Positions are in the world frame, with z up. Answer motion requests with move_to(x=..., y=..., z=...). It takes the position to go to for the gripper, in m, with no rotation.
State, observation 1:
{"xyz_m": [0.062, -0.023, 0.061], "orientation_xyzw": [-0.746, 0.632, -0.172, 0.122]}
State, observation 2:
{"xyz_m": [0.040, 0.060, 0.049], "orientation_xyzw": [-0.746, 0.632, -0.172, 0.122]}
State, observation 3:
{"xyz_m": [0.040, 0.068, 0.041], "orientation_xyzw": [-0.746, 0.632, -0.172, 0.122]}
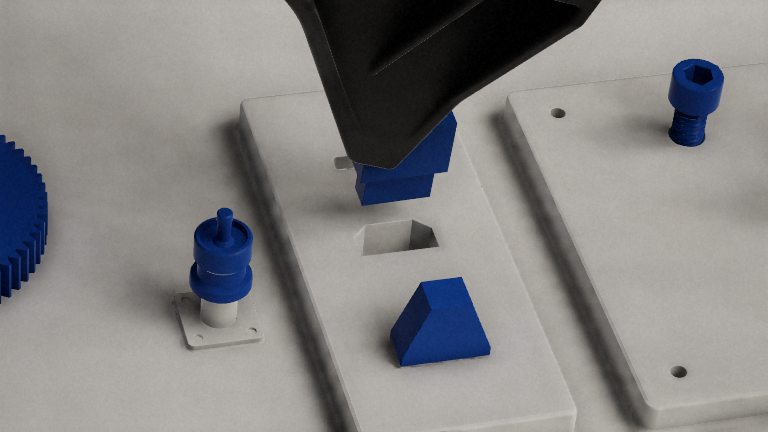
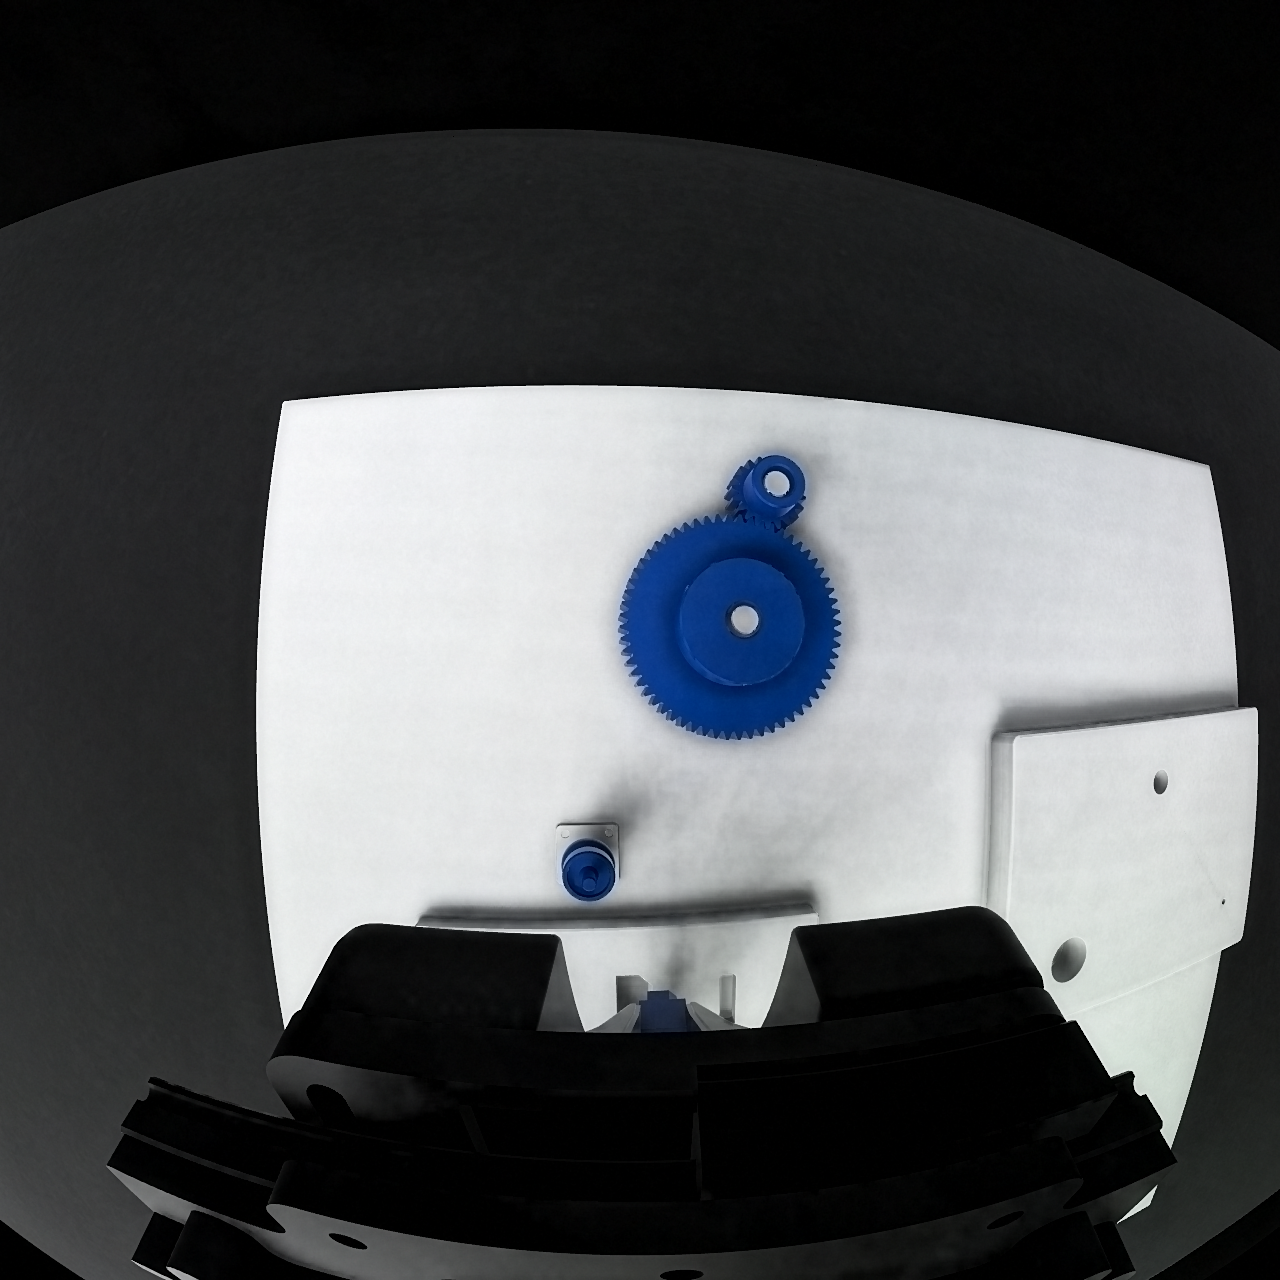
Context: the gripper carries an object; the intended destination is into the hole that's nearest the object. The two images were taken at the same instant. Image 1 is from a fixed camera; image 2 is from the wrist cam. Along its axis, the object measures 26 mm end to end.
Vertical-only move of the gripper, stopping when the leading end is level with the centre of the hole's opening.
move_to(x=0.040, y=0.068, z=0.033)
